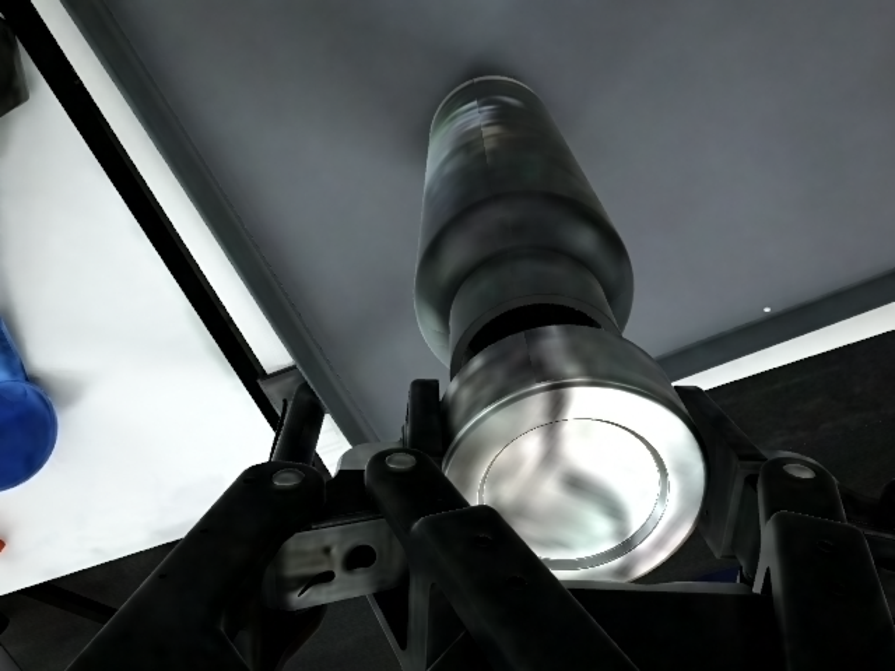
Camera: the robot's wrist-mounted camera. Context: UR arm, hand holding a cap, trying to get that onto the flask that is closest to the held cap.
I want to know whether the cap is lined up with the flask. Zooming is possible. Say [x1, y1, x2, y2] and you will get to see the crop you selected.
[450, 210, 820, 580]
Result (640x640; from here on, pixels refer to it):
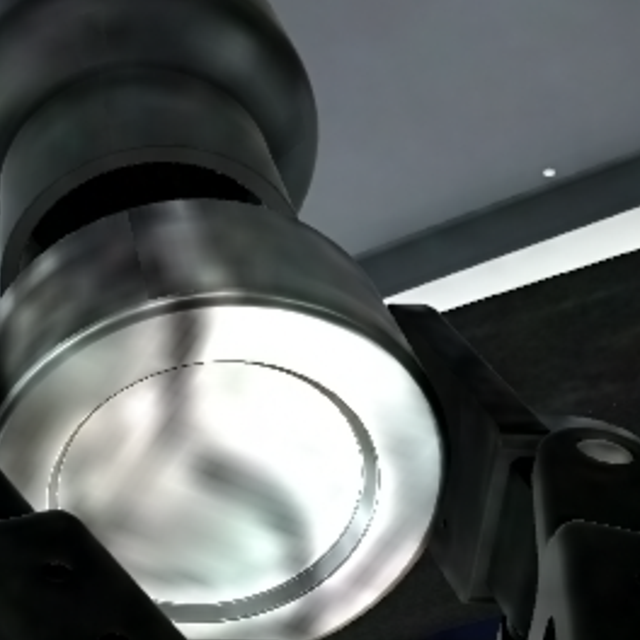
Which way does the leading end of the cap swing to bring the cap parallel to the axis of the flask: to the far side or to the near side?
near side
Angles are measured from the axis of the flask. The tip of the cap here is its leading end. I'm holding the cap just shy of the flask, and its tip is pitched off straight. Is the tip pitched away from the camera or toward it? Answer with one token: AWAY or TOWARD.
AWAY
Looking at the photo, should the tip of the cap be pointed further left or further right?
It should be pointed further right.
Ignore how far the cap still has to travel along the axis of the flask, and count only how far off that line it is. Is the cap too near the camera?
Yes
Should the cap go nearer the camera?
No
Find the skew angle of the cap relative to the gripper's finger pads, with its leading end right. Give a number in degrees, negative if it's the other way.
0
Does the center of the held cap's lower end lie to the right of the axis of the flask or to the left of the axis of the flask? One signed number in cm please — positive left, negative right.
-0.09
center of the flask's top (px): [153, 283]
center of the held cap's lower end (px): [181, 385]
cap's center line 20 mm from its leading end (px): [208, 481]
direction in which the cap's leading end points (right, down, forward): [-0.02, -0.44, 0.90]
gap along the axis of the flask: 2.98 cm
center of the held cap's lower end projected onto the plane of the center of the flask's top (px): [156, 269]
